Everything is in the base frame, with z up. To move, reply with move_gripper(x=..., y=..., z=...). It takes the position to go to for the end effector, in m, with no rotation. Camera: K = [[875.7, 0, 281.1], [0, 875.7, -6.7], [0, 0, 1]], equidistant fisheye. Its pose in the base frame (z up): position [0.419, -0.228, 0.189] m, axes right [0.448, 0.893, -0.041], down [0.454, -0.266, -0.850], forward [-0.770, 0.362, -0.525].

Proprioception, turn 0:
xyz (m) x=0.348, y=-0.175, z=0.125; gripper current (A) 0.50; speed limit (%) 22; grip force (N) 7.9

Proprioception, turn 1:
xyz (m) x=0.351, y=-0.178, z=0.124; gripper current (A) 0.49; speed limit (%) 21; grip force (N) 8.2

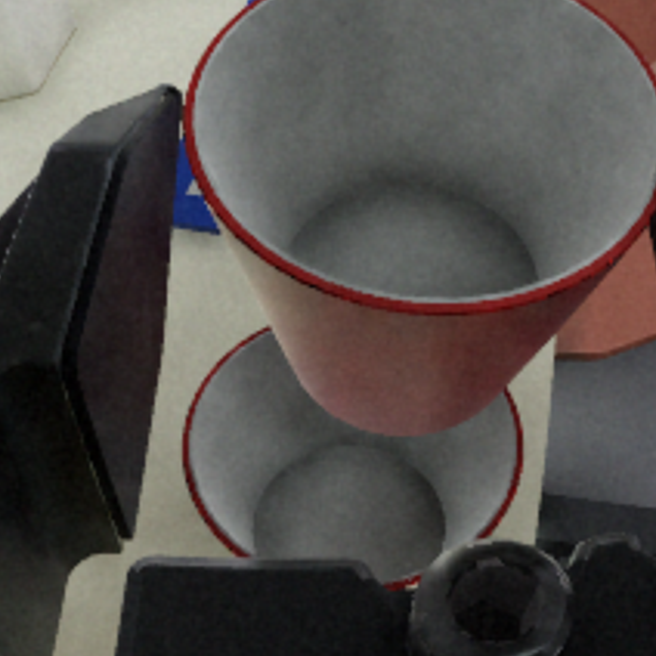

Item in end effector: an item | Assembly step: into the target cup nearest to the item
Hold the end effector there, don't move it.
move_gripper(x=0.351, y=-0.178, z=0.124)
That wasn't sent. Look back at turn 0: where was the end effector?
x=0.348, y=-0.175, z=0.125
